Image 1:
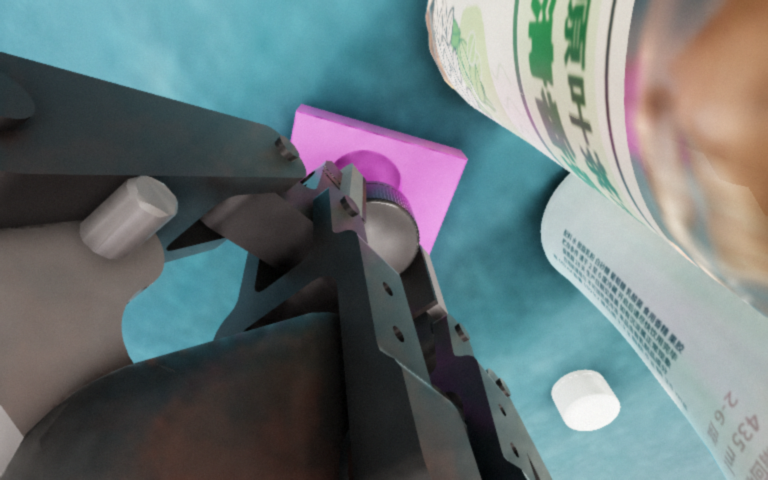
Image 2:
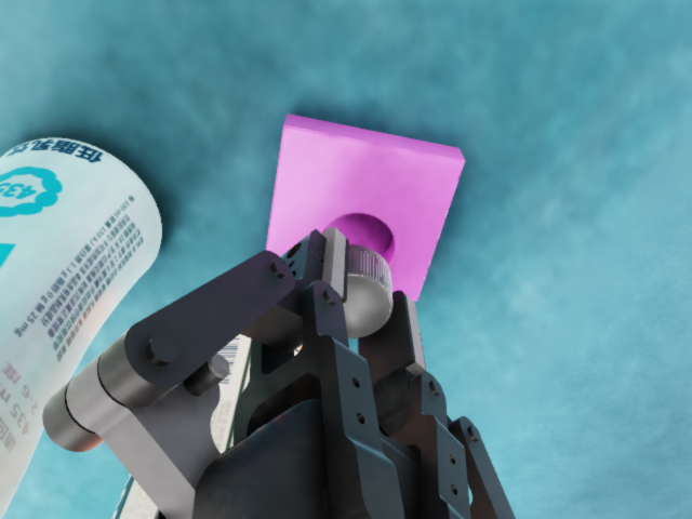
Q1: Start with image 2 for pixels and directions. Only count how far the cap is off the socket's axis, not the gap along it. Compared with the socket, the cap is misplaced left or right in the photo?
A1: Left
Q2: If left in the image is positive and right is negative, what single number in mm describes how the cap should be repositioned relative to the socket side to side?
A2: -2.7 mm
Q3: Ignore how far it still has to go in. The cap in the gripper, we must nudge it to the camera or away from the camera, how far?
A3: Away from the camera, 2.3 mm.
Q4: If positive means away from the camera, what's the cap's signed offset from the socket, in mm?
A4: -2.3 mm
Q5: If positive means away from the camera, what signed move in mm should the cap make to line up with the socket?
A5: +2.3 mm
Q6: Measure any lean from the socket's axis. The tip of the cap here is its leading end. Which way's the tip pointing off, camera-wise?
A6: Toward the camera.
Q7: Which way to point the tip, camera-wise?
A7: Away from the camera.
